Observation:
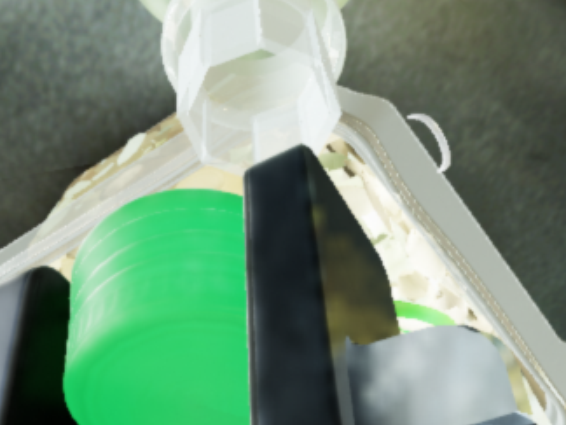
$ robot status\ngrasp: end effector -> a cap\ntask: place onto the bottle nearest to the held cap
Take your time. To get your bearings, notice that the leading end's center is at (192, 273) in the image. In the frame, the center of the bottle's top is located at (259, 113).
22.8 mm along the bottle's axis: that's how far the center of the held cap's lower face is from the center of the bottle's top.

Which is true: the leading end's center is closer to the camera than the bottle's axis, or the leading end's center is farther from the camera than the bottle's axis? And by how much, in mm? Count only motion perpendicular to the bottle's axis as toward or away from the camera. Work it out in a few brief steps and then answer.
Leading end at (192, 273), bottle at (259, 113)
Gap along the axis ≈ 22.8 mm
Pushed straight on, it lands at (195, 157)
Its miss has a component of 42.4 px farther from the camera
Scale that way ≈ 6.89 px/mm
Offset = 42.4 / 6.89 = 6.2 mm
Answer: 6.2 mm farther
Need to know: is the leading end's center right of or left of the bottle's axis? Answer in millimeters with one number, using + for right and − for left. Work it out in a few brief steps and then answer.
Leading end at (192, 273), bottle at (259, 113)
Gap along the axis ≈ 22.8 mm
Pushed straight on, it lands at (195, 157)
Its miss has a component of 65.2 px left
Scale that way ≈ 8.02 px/mm
Offset = 65.2 / 8.02 = 8.1 mm
Answer: -8.1
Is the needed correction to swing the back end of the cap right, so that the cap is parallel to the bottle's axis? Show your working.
Leading end at (192, 273)
10 mm back along its center line: (194, 339)
If it were straight, that would be at (191, 337)
The difference has a component of 3.2 px right
At about 9.99 px/mm, that's 3.2 / 9.99 = 0.3 mm
Its back end leans asin(0.3 / 10) = 2° that way, so its leading end points left
Answer: No
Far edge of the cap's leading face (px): (197, 352)
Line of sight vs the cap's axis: 42°
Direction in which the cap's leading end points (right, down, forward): [-0.08, -0.67, 0.74]
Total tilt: 3°
